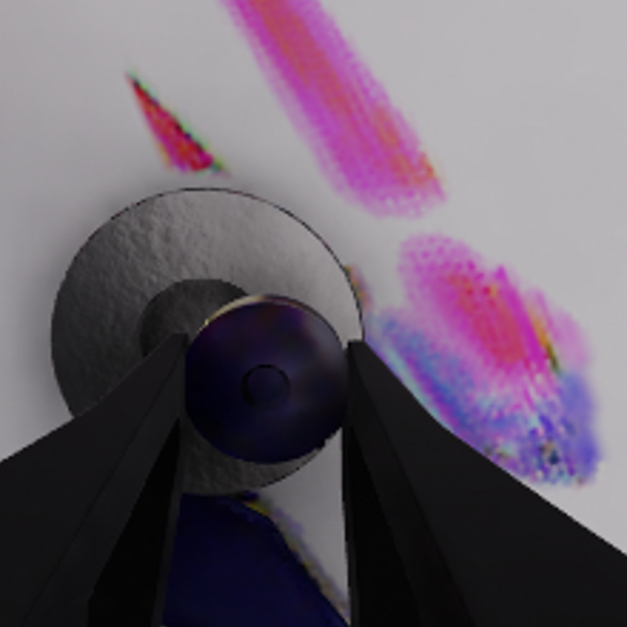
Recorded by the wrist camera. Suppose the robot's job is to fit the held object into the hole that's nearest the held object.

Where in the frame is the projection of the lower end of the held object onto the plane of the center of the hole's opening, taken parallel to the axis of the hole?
[268, 354]
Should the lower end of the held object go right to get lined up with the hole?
No
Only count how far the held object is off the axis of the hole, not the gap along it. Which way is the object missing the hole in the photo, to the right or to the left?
It's missing it to the right.
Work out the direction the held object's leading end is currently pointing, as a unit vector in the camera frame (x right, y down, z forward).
[0.03, 0.04, 1.00]
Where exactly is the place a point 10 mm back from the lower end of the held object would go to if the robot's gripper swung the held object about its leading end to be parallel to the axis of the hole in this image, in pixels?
[266, 382]
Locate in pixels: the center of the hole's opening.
[203, 348]
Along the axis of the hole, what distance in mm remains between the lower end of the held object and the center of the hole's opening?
Hard to tell when looking along the axis: about 8 to 22 mm. A look from the side would settle it.
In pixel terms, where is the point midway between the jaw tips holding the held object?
[266, 365]
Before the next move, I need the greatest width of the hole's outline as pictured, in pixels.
142
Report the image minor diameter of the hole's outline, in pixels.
136
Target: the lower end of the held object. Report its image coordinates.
[267, 369]
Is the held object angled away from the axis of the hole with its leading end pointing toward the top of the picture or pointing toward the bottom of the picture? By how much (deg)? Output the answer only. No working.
3.4° up
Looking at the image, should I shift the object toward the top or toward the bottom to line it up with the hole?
Shift it toward the top of the image.
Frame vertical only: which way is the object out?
Toward the bottom
